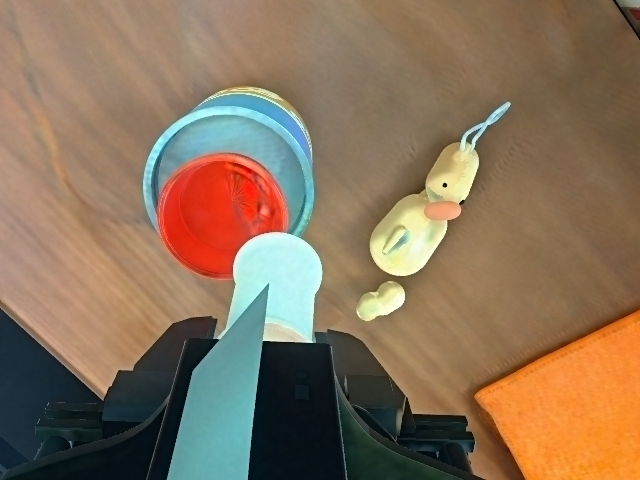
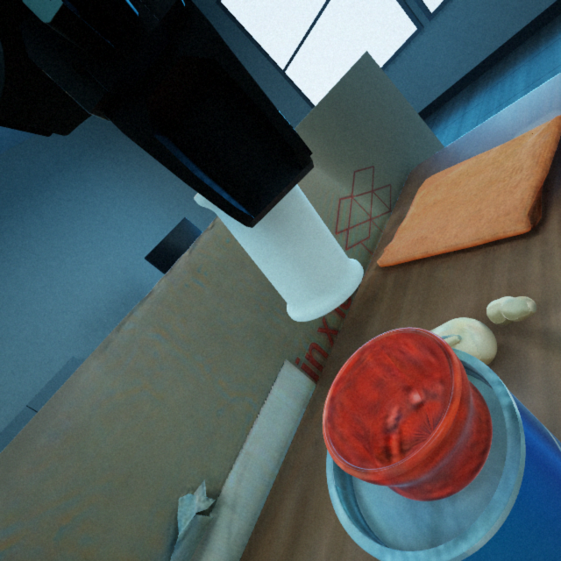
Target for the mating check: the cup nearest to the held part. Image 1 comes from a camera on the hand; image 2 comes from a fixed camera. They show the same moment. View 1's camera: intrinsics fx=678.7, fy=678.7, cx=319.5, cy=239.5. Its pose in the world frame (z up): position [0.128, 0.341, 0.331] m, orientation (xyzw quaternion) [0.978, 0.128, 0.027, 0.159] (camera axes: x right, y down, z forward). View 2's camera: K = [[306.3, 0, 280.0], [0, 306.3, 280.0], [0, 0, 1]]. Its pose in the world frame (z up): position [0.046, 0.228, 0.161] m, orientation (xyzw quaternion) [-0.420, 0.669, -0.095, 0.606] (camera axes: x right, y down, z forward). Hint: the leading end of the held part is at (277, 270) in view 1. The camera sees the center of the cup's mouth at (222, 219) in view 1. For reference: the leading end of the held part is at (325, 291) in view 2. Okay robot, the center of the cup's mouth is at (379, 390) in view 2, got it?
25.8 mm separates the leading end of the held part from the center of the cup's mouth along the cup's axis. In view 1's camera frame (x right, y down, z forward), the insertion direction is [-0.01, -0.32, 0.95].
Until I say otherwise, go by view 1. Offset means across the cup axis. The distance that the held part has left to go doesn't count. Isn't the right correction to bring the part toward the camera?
Yes

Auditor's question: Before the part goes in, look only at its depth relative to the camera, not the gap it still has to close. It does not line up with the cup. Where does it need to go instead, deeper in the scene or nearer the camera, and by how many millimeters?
Nearer the camera, 4 mm

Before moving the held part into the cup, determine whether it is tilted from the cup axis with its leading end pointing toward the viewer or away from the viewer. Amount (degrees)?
11° toward

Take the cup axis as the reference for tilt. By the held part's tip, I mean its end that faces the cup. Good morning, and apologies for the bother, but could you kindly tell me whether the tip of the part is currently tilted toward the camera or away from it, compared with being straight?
Toward
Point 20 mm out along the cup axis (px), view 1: (215, 237)
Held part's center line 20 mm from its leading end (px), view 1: (273, 304)
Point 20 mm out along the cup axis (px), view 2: (332, 351)
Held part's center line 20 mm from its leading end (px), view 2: (291, 245)
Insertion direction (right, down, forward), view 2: [0.73, 0.64, 0.25]
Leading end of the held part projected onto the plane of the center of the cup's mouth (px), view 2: (375, 336)
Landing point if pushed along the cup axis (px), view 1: (281, 245)

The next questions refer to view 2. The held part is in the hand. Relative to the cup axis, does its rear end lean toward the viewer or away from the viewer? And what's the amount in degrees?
3° toward
